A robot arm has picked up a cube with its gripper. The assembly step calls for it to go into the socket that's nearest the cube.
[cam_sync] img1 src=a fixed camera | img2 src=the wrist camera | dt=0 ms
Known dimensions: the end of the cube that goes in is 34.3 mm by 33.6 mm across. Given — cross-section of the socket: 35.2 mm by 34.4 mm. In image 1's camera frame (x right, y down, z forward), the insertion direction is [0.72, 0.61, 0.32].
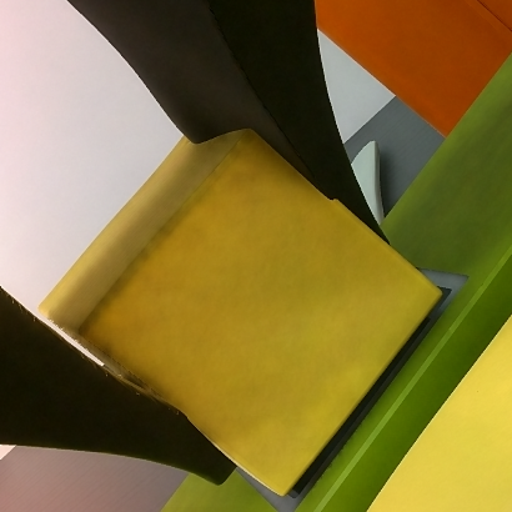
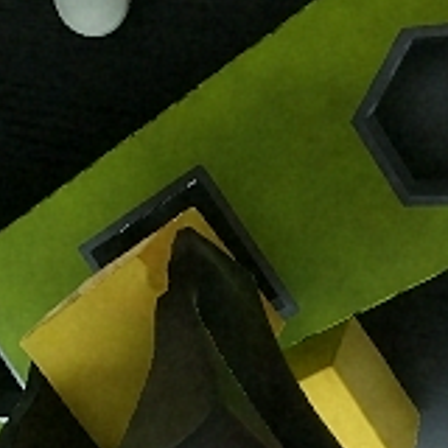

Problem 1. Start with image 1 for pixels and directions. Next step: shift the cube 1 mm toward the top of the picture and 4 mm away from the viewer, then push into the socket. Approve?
Not yet. Tilt the cube's rear end 2 degrees toward the bottom of the picture and 4 degrees away from the viewer, pivoting on its leading end. Turn it 2 degrees clockwise, as seen from its rear end. Then make that move, and guide it straight in.
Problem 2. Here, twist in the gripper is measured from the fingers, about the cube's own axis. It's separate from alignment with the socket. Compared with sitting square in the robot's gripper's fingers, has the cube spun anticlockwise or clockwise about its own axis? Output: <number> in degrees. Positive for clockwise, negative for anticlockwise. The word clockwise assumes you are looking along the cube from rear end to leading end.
2
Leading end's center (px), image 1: (324, 376)
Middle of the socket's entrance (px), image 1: (340, 376)
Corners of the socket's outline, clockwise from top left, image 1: (377, 270), (453, 289), (294, 501), (240, 451)
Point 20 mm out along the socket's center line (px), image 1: (232, 292)
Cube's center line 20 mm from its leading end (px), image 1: (219, 287)
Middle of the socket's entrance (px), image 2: (183, 278)
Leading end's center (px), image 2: (182, 300)
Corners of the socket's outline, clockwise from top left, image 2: (88, 250), (201, 176), (286, 307), (166, 369)
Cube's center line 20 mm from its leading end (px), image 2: (154, 338)
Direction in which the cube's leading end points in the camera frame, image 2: [0.30, -0.32, 0.90]
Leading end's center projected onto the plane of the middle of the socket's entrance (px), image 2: (187, 296)
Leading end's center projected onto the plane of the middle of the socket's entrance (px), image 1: (341, 389)
